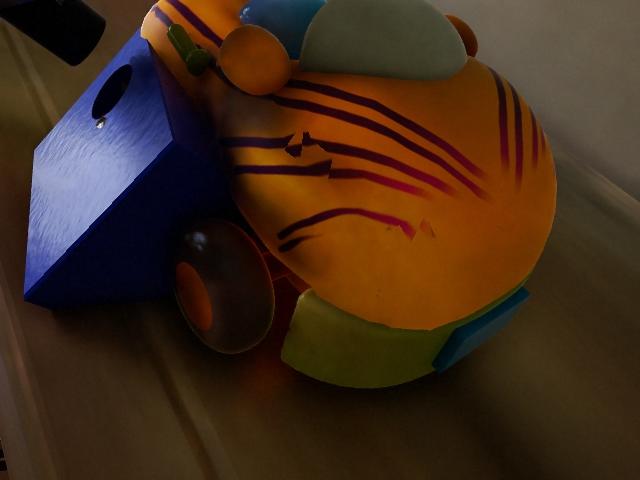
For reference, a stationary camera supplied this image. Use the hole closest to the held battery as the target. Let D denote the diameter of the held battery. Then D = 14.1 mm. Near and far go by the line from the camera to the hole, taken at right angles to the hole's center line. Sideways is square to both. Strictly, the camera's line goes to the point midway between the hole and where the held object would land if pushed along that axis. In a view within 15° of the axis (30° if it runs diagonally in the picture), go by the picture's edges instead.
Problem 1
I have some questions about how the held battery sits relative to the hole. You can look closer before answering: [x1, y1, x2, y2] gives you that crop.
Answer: [10, 0, 170, 160]
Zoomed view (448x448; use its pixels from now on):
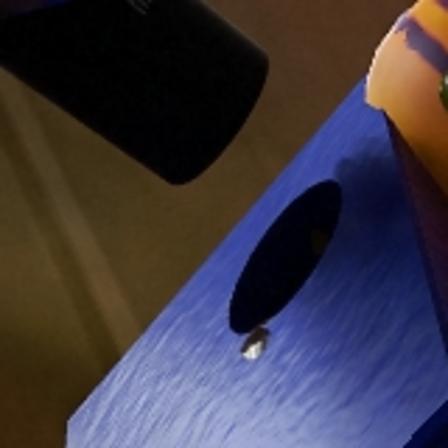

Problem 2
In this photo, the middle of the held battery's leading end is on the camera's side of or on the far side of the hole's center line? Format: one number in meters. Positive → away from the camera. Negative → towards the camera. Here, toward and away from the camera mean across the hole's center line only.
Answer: +0.0044

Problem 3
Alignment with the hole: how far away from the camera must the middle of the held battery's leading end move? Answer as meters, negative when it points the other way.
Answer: -0.0044

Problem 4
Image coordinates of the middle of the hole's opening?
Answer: [284, 256]

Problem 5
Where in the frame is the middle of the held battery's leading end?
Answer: [221, 120]

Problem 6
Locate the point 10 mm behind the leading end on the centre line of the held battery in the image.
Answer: [110, 37]

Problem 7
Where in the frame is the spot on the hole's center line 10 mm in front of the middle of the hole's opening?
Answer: [179, 184]

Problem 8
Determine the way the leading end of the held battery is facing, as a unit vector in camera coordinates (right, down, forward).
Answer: [0.60, 0.41, 0.69]

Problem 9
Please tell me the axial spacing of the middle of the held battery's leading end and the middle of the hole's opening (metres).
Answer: 0.0090

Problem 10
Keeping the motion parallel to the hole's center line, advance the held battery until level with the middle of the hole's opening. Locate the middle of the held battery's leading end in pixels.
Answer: [312, 186]
